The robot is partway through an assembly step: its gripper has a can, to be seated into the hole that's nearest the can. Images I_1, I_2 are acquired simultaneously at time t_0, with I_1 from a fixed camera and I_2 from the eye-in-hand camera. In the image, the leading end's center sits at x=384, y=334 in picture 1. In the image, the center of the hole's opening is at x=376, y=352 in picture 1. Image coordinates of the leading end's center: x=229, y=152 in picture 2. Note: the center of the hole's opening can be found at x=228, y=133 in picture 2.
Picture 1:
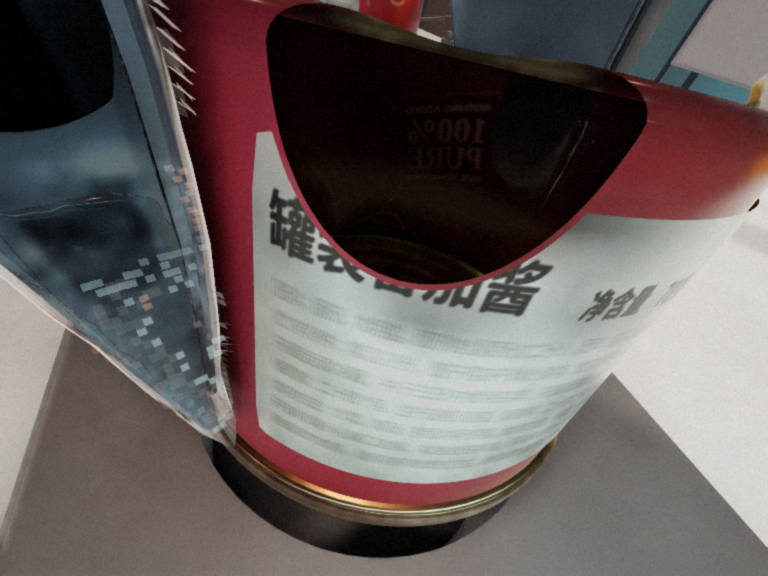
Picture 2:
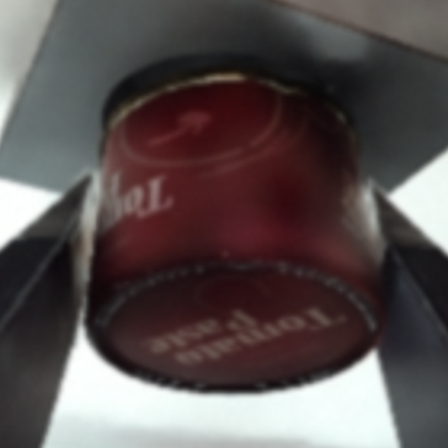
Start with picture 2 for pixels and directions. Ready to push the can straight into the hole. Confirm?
Not yet. Swing the can's back end 4 degrees left and 6 degrees to the far side, pivoting on its leading end. Shift the can 0.5 mm left. Then push it straight in.
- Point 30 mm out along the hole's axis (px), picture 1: x=428, y=194
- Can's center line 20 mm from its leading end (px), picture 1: x=414, y=222
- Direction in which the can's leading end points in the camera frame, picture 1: [-0.19, 0.79, 0.58]
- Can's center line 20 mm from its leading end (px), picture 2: x=232, y=237
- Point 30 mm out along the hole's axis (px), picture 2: x=220, y=269
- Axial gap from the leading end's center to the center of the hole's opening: 4.6 mm
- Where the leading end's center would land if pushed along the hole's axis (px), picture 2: x=230, y=134
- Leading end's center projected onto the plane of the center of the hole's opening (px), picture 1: x=378, y=351

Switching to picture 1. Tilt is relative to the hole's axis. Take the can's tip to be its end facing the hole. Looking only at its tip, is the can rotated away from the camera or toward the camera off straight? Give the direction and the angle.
Toward the camera, 7°

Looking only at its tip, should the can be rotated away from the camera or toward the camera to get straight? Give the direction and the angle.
Away from the camera, 7°

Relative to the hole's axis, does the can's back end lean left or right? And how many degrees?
Left, 3 degrees
